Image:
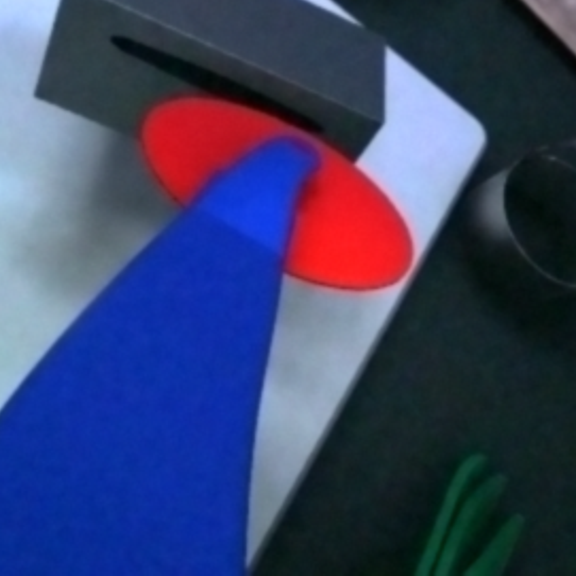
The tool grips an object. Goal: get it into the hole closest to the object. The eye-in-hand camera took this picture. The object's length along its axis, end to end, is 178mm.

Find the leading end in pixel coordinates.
(293, 127)

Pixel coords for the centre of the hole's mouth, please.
(220, 86)

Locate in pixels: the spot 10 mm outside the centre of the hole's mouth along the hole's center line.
(210, 109)

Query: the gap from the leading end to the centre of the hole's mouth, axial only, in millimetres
10.8 mm

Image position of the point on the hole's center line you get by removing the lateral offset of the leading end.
(210, 111)

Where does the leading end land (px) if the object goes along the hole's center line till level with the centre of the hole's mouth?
(298, 101)

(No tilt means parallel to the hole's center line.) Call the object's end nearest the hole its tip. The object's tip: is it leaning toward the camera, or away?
away

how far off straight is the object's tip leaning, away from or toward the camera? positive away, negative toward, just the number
+19°
